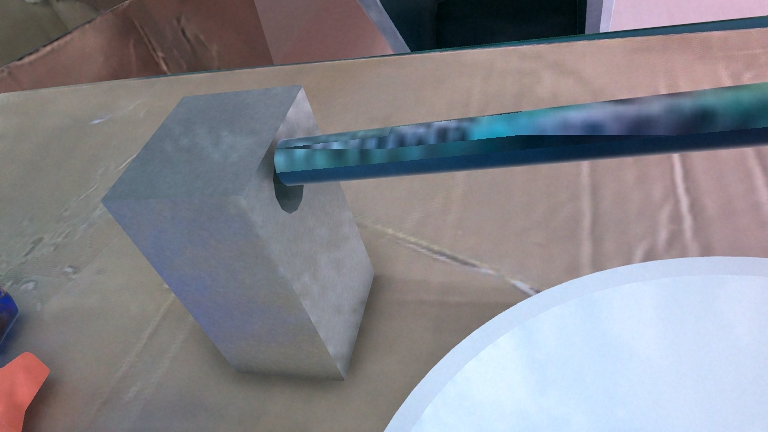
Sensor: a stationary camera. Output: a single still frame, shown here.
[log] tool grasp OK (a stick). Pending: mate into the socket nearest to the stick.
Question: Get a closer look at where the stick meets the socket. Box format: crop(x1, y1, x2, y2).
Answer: crop(170, 40, 430, 300)
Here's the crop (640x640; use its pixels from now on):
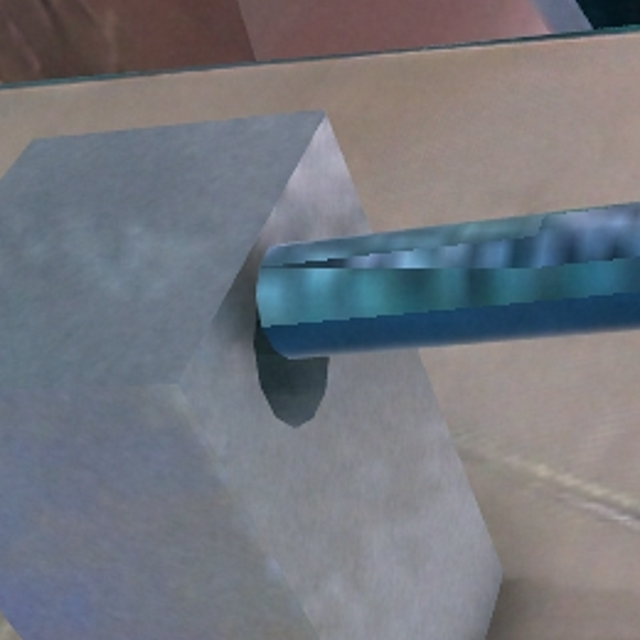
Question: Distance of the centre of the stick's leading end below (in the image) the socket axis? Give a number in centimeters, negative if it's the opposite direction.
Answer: -0.4
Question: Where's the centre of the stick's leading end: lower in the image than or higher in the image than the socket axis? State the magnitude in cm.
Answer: 0.4 cm higher
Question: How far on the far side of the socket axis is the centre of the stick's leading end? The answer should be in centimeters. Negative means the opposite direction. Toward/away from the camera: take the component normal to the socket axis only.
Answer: -0.7
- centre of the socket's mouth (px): [293, 348]
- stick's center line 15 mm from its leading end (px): [439, 286]
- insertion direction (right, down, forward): [-0.95, 0.02, 0.31]
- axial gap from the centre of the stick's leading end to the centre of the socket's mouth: 0.3 cm
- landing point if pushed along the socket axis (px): [255, 303]
